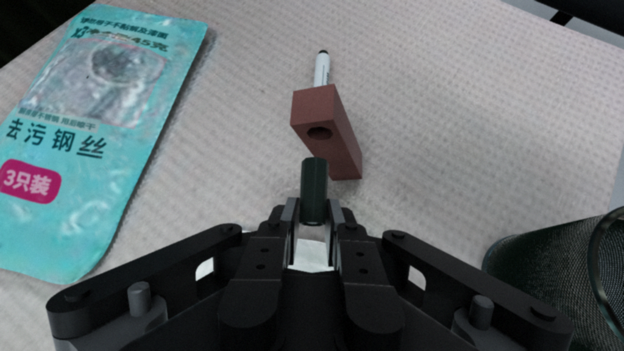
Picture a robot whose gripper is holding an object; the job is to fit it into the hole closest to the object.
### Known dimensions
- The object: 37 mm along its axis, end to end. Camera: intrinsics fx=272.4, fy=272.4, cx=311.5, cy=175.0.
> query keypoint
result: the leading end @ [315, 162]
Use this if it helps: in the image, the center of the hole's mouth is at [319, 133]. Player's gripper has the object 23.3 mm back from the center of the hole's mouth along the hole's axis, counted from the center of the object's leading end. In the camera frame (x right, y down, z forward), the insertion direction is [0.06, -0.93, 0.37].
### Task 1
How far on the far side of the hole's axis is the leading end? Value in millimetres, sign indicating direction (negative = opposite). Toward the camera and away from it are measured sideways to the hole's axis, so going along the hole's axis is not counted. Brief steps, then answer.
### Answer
Leading end at [315, 162], hole at [319, 133]
Gap along the axis ≈ 23.3 mm
Pushed straight in, it lands at [317, 128]
Its miss has a component of 5.4 px toward the camera
Scale that way ≈ 0.82 px/mm
Offset = 5.4 / 0.82 = 6.6 mm
Answer: -6.6
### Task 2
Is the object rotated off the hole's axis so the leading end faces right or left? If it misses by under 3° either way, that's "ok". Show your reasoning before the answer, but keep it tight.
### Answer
Leading end at [315, 162]
30 mm back along its center line: [312, 212]
If it were straight, that would be at [312, 212]
The difference has a component of 0.7 px right
At about 1.82 px/mm, that's 0.7 / 1.82 = 0.4 mm
Its back end leans asin(0.4 / 30) = 1° that way, so its leading end points left
Answer: ok
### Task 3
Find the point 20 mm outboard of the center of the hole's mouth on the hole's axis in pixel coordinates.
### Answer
[318, 162]
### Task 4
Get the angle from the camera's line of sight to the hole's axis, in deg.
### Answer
60
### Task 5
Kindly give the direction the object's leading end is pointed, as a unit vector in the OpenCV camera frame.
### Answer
[0.05, -0.93, 0.37]
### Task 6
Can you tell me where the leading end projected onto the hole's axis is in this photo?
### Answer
[318, 166]
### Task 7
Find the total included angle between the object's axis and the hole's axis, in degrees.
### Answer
1
